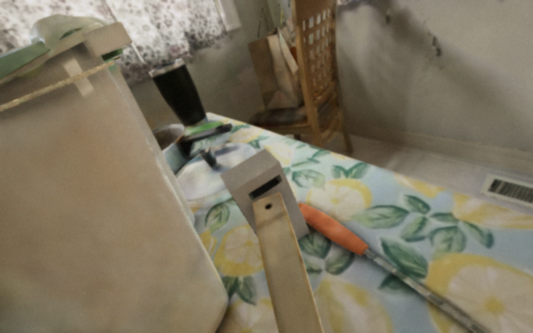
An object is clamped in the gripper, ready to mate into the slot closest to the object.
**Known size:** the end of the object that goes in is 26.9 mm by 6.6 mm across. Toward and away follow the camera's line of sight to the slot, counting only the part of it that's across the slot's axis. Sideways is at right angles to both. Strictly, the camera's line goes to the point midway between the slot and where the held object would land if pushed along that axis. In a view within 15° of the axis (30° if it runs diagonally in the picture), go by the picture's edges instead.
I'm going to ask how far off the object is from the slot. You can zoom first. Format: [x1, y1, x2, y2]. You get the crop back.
[200, 150, 350, 300]
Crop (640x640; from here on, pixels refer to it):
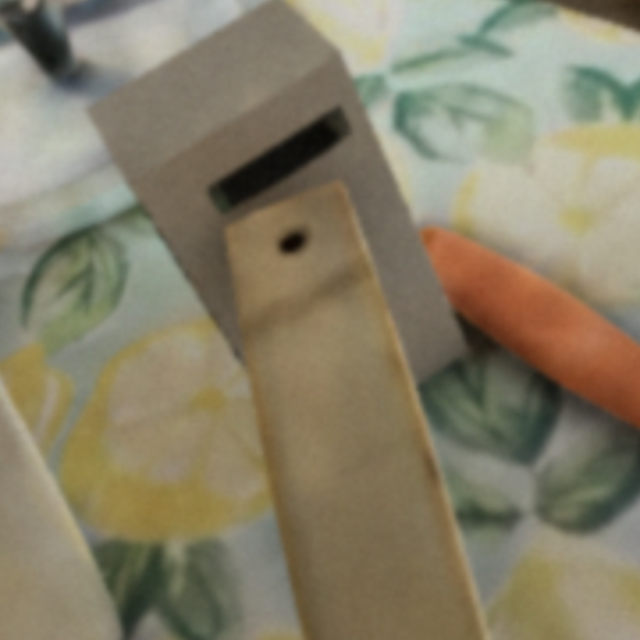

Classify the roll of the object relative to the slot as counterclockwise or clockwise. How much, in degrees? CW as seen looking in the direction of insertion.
counterclockwise, 1°

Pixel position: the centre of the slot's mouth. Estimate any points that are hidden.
[281, 161]

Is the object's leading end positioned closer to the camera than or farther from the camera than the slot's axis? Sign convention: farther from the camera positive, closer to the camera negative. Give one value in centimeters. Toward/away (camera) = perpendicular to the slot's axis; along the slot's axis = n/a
0.5

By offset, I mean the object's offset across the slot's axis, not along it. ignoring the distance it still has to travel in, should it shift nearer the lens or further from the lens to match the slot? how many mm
nearer the lens, 5 mm

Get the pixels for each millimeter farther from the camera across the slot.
3.7

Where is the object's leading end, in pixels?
[284, 209]

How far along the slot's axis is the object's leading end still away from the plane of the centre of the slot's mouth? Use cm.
0.6 cm

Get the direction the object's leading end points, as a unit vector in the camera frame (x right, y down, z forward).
[-0.18, -0.55, 0.81]

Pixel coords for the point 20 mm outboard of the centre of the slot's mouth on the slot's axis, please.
[322, 211]

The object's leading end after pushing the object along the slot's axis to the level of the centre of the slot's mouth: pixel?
[272, 194]

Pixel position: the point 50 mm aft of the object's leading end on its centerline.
[336, 406]

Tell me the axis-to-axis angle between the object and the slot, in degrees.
15°
